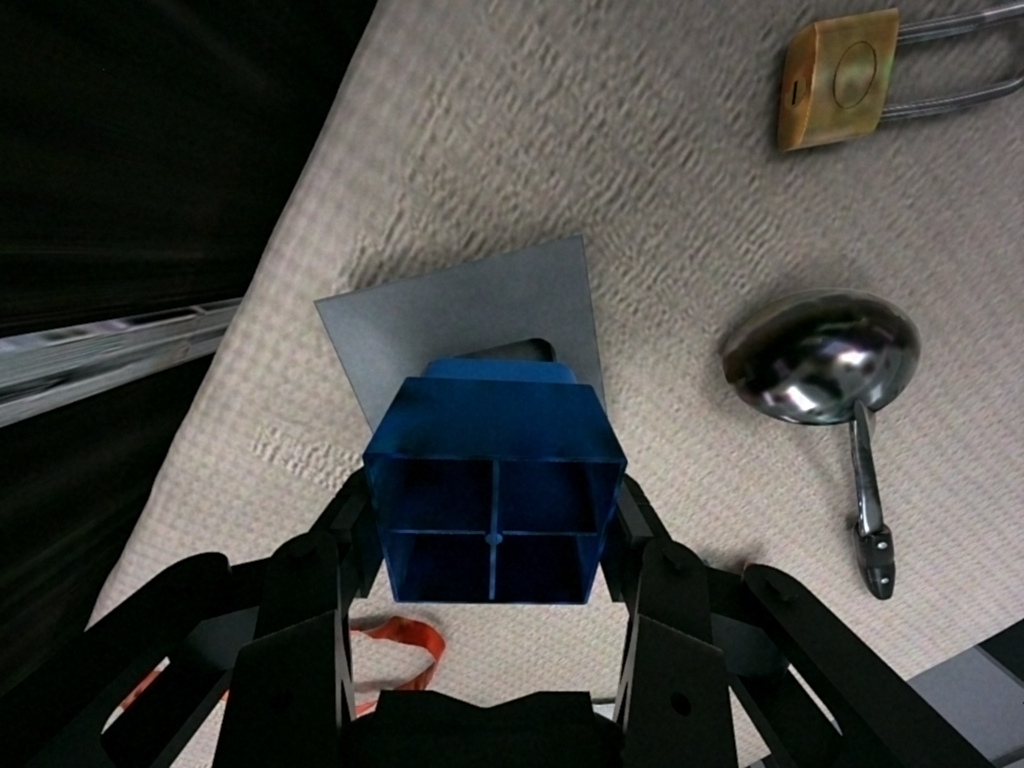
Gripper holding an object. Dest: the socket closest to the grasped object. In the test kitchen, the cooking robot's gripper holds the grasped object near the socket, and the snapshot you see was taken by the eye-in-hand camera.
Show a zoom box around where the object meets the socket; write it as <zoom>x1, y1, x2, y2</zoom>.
<zoom>330, 290, 650, 610</zoom>
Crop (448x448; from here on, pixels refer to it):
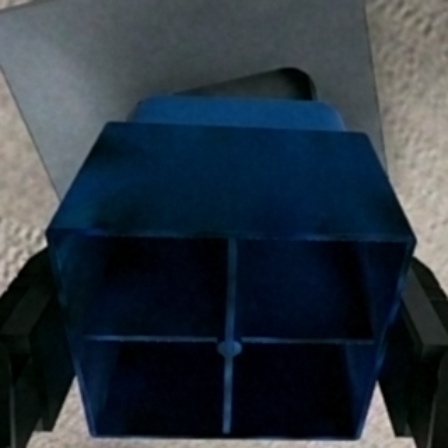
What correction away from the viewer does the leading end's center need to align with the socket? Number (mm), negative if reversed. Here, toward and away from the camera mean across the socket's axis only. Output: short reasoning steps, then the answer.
Leading end at (236, 187), socket at (237, 172)
Gap along the axis ≈ 10.0 mm
Pushed straight in, it lands at (236, 173)
Its miss has a component of 0.4 px away from the viewer
Scale that way ≈ 2.74 px/mm
Offset = 0.4 / 2.74 = 0.1 mm
Final answer: -0.1
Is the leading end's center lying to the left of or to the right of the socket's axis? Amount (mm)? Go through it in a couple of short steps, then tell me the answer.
Leading end at (236, 187), socket at (237, 172)
Gap along the axis ≈ 10.0 mm
Pushed straight in, it lands at (236, 173)
Its miss has a component of 0.7 px to the left
Scale that way ≈ 3.06 px/mm
Offset = 0.7 / 3.06 = 0.2 mm
Final answer: 0.2 mm left
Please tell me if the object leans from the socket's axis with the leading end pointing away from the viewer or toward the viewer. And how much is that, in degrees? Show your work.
If it were straight, the object would be seen about 28° from end-on
It's seen about 36° from end-on
Its tail end leans 36 - 28 = 8° away from the viewer, so its leading end points toward the viewer
Final answer: 8 degrees toward
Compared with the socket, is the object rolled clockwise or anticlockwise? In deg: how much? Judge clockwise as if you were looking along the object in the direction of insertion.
16 degrees clockwise
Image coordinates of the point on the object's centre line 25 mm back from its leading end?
(233, 244)
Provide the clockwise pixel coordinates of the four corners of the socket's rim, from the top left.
(117, 106), (310, 61), (342, 231), (175, 266)
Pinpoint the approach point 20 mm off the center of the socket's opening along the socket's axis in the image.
(236, 204)
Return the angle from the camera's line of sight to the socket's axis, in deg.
27
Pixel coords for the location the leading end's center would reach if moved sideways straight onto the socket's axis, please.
(237, 187)
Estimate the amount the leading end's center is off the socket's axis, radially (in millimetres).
0.3
